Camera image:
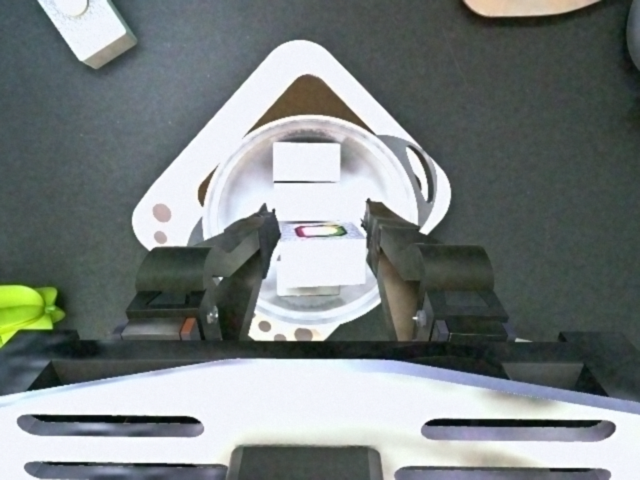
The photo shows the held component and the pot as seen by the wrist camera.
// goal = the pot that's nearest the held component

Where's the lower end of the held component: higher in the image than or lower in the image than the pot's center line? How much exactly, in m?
0.0081 m lower

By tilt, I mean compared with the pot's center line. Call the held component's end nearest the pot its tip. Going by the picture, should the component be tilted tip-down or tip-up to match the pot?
tip-down

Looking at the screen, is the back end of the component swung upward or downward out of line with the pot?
downward
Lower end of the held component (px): [318, 242]
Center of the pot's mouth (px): [312, 226]
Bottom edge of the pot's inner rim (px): [312, 325]
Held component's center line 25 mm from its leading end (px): [322, 256]
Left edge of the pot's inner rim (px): [206, 226]
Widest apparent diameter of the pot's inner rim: 208 px
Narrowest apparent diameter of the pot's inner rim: 205 px
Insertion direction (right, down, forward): [-0.07, -0.16, 0.99]
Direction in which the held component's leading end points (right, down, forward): [-0.09, -0.24, 0.97]

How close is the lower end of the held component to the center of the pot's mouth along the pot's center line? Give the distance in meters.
Unclear from nearly end-on: roughly 0.0000 to 0.0190 m. A look from the side would settle it.
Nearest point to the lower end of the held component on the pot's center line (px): [312, 227]
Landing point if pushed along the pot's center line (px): [317, 241]
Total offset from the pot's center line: 0.0086 m
